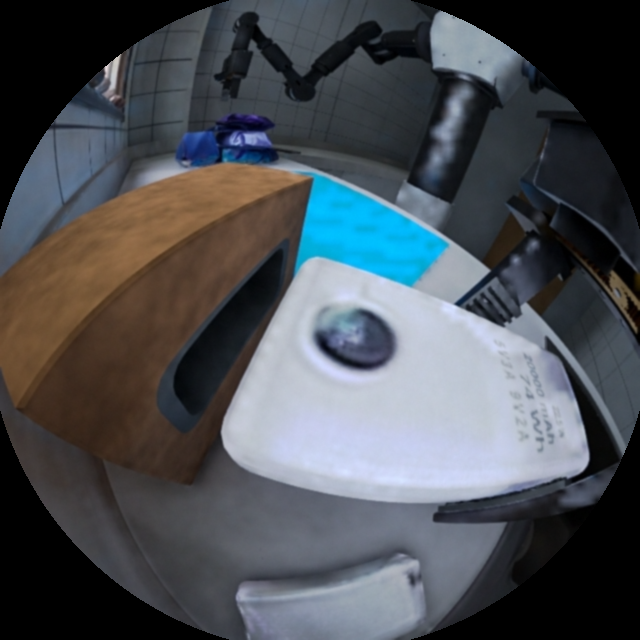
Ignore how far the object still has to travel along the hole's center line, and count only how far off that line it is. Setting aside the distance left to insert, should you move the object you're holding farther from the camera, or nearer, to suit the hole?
Farther

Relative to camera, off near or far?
Near

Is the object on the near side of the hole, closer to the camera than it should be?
Yes

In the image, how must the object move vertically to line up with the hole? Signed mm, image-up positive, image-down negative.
+3 mm

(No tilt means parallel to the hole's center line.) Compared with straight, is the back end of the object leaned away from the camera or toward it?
Away from the camera

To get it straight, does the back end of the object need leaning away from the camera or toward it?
Toward the camera

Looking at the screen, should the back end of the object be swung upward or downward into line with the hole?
downward

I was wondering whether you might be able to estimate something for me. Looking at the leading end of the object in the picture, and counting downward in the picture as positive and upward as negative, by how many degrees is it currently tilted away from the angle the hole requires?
+3°
